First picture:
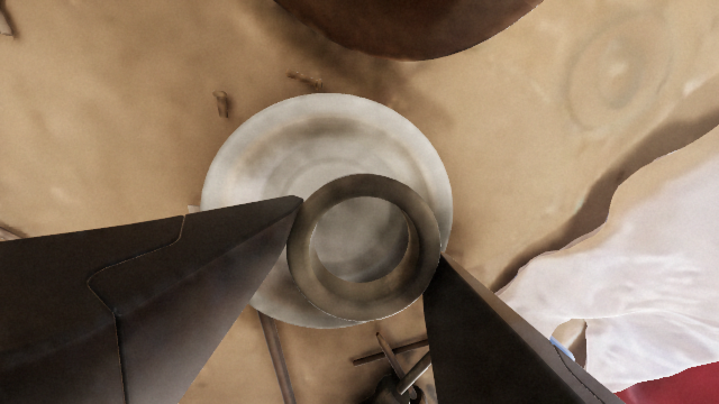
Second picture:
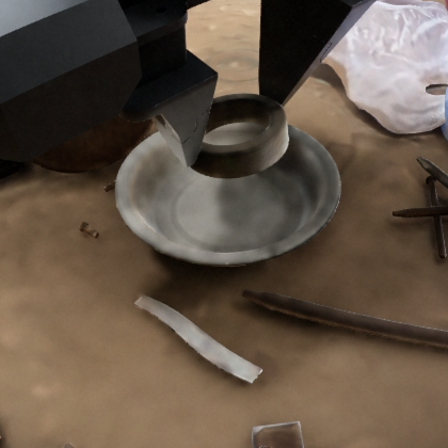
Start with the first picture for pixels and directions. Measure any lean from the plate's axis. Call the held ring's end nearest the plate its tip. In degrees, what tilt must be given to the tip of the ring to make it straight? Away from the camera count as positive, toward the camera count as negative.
-7°
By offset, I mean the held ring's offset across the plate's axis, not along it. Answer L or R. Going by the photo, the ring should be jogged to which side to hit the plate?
L
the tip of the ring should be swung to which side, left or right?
left
